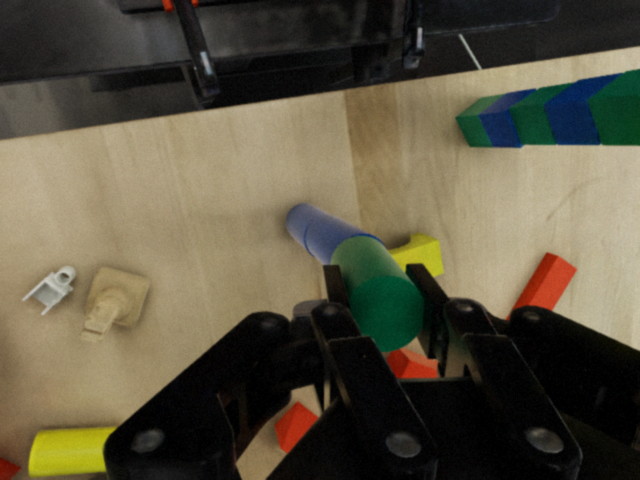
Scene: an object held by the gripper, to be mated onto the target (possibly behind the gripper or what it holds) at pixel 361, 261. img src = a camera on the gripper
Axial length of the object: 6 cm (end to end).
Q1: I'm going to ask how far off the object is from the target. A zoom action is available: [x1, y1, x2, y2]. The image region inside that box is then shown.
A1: [280, 170, 520, 410]
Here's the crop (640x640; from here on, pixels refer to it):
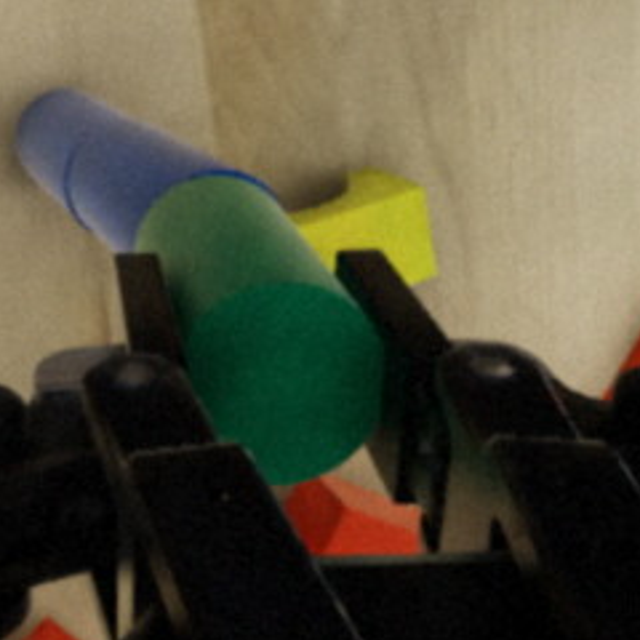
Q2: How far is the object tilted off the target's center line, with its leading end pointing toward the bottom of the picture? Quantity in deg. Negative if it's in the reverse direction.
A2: -1
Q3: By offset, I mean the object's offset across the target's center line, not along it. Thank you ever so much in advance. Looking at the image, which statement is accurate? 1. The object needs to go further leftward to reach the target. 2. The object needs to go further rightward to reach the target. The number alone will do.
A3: 2
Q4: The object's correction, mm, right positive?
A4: 3.6 mm
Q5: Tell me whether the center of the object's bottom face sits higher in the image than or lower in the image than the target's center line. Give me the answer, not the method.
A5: Higher
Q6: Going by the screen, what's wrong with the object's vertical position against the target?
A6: It's high
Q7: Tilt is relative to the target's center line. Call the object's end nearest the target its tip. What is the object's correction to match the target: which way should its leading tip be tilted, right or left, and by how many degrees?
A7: Left, 13 degrees
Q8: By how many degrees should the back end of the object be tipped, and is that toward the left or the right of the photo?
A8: 13°, toward the right.
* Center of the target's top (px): (218, 245)
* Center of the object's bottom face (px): (213, 251)
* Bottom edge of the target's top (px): (216, 318)
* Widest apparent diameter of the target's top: 154 px
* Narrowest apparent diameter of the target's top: 136 px
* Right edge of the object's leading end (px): (292, 250)
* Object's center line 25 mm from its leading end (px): (236, 298)
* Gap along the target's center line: 6.5 mm
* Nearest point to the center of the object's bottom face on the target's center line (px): (231, 254)
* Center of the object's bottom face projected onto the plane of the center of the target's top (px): (200, 242)
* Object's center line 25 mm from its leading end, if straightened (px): (270, 293)
